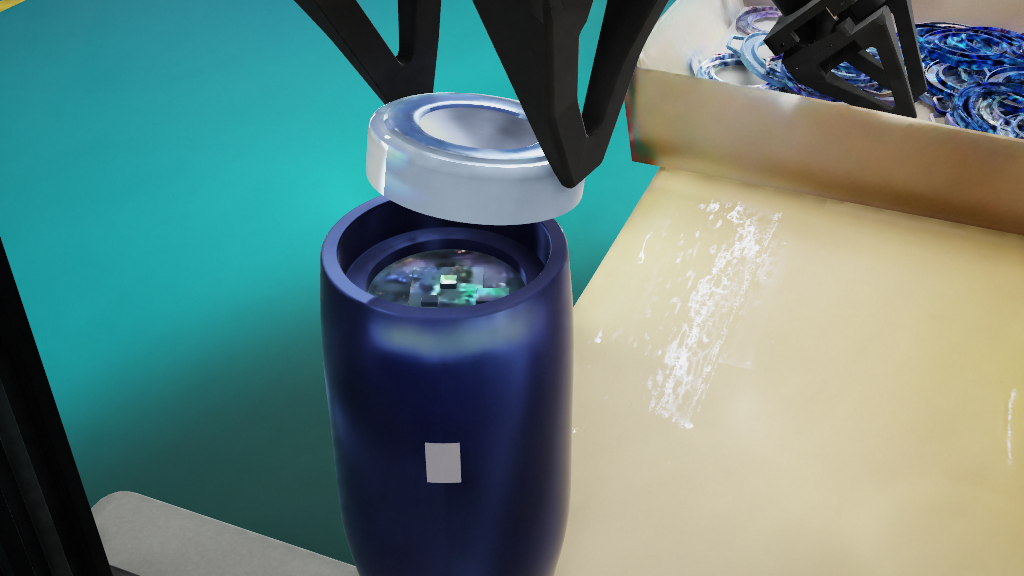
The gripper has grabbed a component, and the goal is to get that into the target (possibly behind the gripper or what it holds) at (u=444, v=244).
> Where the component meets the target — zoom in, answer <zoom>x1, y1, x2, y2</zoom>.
<zoom>190, 0, 700, 510</zoom>
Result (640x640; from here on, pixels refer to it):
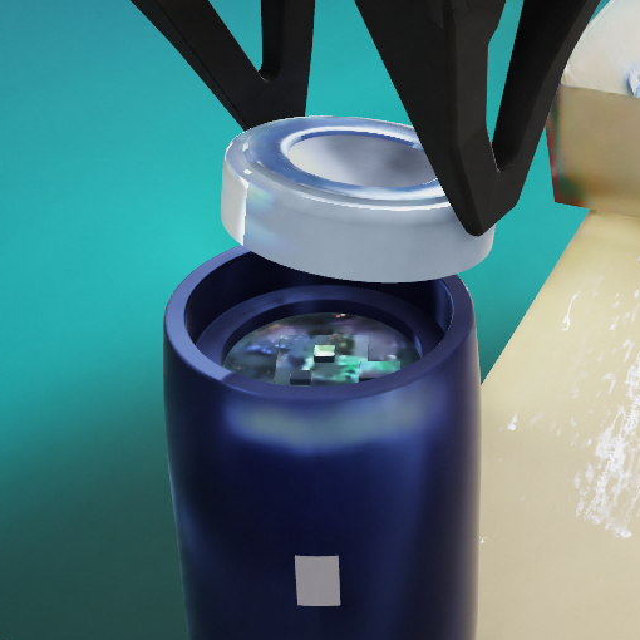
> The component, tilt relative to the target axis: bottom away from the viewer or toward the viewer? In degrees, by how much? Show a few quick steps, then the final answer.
Bottom at [357, 223]
10 mm back along its center line: [362, 180]
If it were straight, that would be at [356, 182]
The difference has a component of 2.5 px away from the viewer
At about 2.18 px/mm, that's 2.5 / 2.18 = 1.1 mm
Its back end leans asin(1.1 / 10) = 6° that way, so its bottom points toward the viewer
=> toward, 6°
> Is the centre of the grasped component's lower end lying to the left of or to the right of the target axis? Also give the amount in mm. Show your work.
Bottom at [357, 223], target at [319, 306]
Gap along the axis ≈ 24.1 mm
Pushed straight in, it lands at [359, 314]
Its miss has a component of 39.8 px to the right
Scale that way ≈ 4.33 px/mm
Offset = 39.8 / 4.33 = 9.2 mm
=> right, 9.2 mm
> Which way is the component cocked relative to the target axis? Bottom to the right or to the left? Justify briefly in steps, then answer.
Bottom at [357, 223]
10 mm back along its center line: [362, 180]
If it were straight, that would be at [356, 182]
The difference has a component of 5.9 px to the right
At about 4.64 px/mm, that's 5.9 / 4.64 = 1.3 mm
Its back end leans asin(1.3 / 10) = 7° that way, so its bottom points to the left
=> left
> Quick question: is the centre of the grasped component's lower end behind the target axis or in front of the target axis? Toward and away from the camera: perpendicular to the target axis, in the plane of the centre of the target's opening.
in front
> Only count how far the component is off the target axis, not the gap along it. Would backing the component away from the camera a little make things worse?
No
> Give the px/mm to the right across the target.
4.3
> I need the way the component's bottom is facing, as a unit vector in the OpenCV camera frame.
[-0.12, 0.87, 0.47]
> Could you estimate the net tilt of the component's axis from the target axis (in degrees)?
10°
